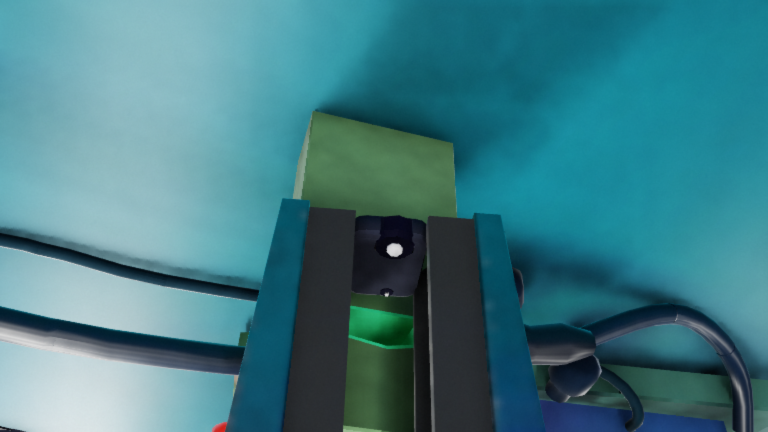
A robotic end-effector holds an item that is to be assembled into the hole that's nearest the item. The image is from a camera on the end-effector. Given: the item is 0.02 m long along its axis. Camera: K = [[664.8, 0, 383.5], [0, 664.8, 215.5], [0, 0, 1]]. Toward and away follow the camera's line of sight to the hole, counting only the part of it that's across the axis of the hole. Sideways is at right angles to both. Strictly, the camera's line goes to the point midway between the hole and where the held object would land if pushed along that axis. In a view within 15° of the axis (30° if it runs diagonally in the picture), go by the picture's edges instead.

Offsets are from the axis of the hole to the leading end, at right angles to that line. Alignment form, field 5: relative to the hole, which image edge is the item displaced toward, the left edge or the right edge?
Left edge
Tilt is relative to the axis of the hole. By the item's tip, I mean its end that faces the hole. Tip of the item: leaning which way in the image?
Right
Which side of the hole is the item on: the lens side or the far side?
the far side
